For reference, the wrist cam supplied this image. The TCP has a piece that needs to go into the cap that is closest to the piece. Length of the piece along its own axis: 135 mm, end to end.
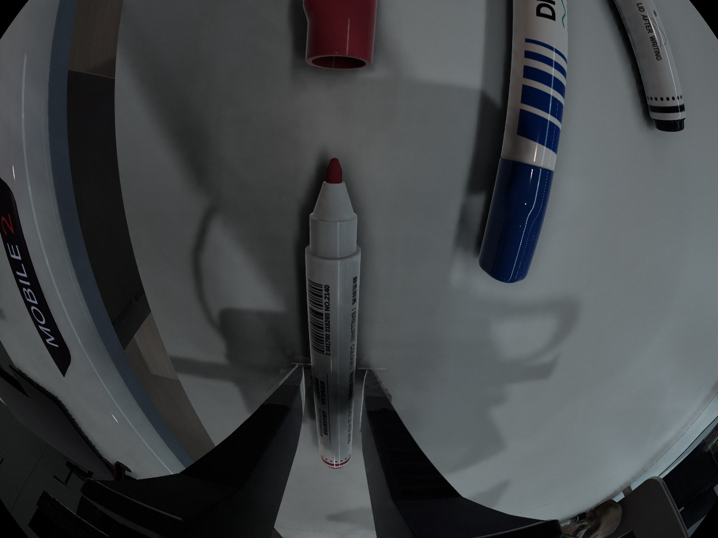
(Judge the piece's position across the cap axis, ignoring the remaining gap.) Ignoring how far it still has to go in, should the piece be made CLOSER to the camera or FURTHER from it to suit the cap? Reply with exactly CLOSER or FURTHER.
CLOSER
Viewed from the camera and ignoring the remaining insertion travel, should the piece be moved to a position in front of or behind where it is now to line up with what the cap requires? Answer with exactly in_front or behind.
in_front
